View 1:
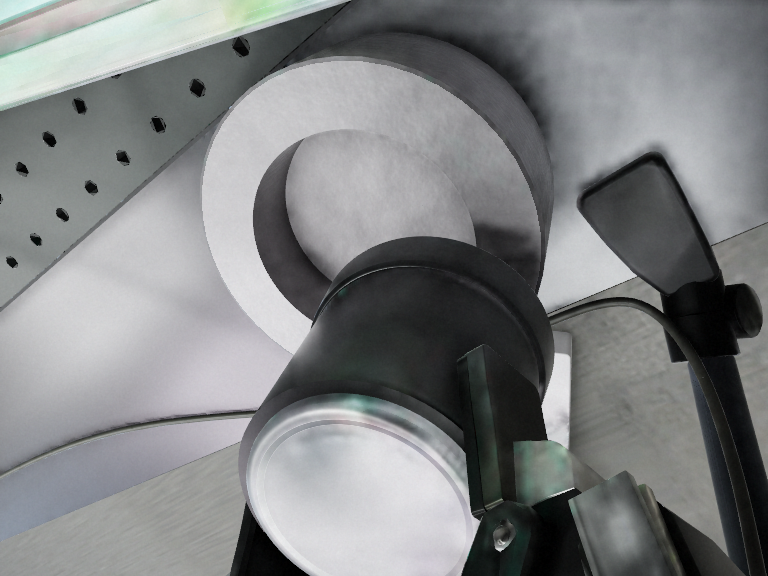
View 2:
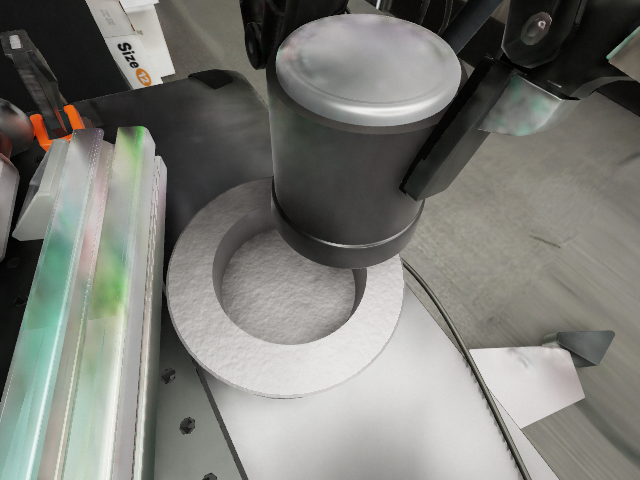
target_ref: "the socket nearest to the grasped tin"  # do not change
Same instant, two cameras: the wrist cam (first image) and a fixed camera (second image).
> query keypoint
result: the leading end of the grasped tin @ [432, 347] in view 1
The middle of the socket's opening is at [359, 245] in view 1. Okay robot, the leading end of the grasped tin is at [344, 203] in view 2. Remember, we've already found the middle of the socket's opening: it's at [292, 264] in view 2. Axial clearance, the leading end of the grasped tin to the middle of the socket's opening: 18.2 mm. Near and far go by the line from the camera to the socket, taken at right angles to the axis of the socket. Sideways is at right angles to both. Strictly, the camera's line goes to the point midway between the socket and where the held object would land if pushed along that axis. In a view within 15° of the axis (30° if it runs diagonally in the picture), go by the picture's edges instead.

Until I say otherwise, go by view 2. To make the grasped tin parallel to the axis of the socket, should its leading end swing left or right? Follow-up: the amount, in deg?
Left, 6°
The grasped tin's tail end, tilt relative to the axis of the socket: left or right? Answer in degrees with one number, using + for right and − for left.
-6
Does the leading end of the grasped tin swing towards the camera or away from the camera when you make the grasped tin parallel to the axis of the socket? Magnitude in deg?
0°
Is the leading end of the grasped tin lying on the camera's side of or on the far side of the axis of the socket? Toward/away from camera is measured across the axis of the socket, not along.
Far side
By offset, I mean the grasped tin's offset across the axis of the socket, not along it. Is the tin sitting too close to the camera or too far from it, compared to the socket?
Too far
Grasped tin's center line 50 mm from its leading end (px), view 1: [390, 447]
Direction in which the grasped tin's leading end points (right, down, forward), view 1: [0.27, -0.41, 0.87]
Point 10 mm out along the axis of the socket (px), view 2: [292, 256]
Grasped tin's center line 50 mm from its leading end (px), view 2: [357, 117]
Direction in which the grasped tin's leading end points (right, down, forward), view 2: [-0.02, 0.51, 0.86]
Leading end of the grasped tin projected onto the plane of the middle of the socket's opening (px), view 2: [338, 222]
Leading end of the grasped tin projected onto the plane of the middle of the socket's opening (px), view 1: [443, 316]
